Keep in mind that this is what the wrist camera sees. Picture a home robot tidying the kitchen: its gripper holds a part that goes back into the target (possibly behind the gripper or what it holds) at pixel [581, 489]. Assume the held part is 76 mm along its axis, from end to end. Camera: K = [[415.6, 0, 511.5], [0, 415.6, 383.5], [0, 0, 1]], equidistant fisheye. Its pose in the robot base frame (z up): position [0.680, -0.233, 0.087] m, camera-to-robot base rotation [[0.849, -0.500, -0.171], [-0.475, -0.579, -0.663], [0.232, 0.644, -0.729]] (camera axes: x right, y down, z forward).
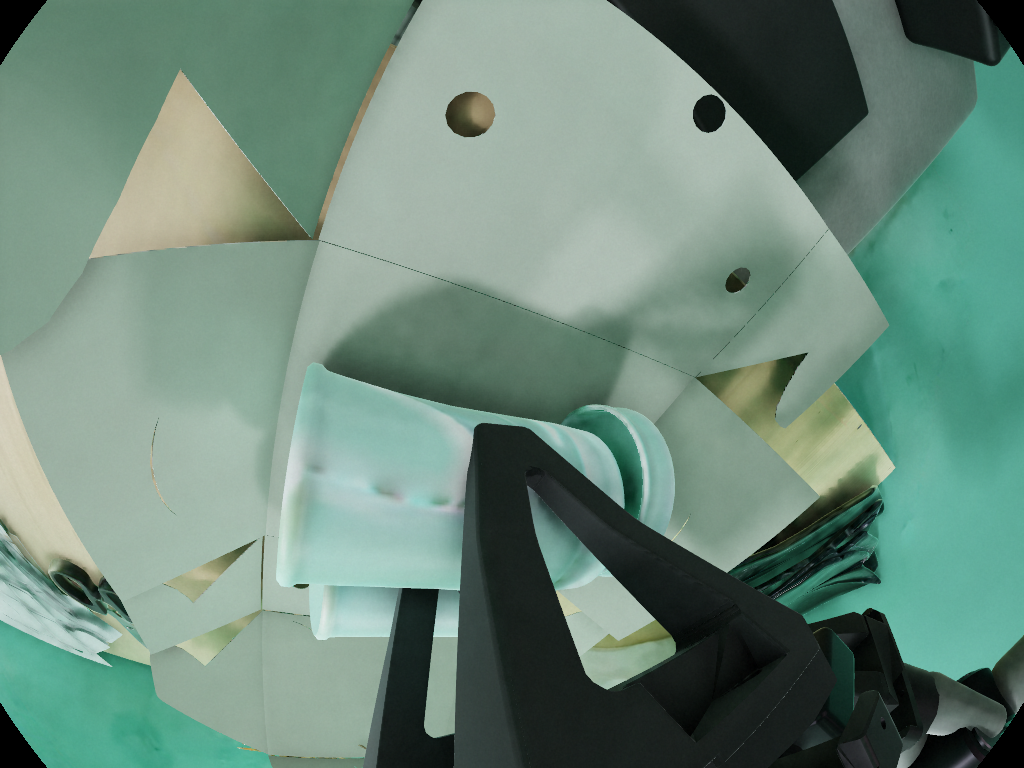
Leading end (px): x=567, y=509
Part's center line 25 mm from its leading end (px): x=490, y=502
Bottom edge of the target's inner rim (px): x=572, y=570
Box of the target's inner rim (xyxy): [535, 408, 642, 570]
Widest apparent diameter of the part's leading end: 159 px
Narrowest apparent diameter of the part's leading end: 99 px
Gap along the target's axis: 3 mm
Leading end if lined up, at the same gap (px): x=574, y=488
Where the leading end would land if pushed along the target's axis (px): x=573, y=509

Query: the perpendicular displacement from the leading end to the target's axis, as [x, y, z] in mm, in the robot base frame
[4.8, 3.1, -3.2]

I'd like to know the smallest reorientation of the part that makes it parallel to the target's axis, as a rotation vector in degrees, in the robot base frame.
[0, 0, 0]

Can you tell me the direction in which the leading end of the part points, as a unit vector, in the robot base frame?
[0.54, -0.84, 0.01]

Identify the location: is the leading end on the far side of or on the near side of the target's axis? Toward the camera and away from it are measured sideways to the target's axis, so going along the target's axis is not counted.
Far side

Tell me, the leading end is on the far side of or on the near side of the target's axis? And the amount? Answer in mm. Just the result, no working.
3 mm to the far side

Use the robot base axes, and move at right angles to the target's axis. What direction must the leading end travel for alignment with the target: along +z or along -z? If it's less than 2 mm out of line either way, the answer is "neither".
-z
